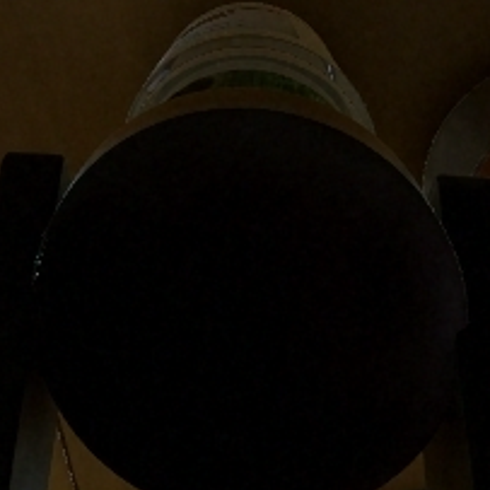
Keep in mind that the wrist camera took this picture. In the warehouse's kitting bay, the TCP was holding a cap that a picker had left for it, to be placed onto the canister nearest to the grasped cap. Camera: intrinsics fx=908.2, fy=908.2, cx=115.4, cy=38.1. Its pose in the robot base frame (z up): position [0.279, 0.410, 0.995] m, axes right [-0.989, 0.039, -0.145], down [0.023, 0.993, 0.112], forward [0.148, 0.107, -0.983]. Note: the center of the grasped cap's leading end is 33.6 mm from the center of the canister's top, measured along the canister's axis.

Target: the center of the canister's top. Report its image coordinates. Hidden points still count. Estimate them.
(246, 182)
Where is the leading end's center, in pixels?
(242, 277)
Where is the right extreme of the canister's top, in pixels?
(380, 187)
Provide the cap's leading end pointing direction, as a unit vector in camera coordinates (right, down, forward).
[0.14, -0.13, 0.98]
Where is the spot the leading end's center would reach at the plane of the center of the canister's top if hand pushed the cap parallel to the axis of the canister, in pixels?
(244, 194)
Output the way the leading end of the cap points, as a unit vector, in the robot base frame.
[0.00, -0.02, -1.00]
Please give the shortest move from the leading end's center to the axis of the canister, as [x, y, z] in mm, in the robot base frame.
[-0.4, -1.9, 0.0]
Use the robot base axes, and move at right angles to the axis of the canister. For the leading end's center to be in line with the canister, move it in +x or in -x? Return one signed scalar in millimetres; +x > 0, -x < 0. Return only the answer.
-0.4
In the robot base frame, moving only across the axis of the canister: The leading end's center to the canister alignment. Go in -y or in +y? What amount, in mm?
1.9 mm -y
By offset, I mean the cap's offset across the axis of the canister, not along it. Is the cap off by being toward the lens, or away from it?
Away from the lens, 1.9 mm.
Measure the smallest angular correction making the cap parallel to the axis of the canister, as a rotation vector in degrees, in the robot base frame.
[1, 0, 0]
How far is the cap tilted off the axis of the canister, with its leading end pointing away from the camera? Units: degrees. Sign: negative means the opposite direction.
-1
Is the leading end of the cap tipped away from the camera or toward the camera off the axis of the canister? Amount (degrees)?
1 degree toward
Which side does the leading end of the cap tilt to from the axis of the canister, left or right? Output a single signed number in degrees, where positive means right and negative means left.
0
